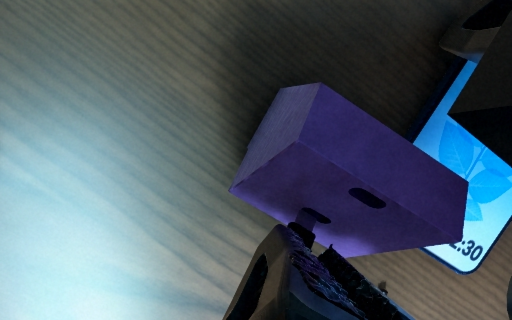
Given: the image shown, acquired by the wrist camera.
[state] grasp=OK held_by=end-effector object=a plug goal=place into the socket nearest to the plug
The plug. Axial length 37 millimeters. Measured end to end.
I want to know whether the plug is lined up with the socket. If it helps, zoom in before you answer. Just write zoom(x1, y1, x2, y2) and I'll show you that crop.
zoom(250, 170, 350, 270)
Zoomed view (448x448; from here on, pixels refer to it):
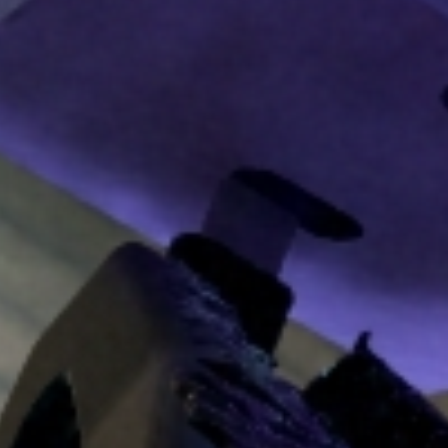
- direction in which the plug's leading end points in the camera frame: [0.40, -0.79, 0.46]
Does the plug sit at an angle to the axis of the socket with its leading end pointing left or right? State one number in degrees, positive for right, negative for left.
2
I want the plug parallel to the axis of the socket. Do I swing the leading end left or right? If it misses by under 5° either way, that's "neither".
neither
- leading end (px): (260, 200)
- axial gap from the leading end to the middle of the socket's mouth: 0.6 mm
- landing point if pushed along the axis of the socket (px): (262, 194)
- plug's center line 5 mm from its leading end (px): (241, 249)
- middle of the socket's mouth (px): (295, 205)
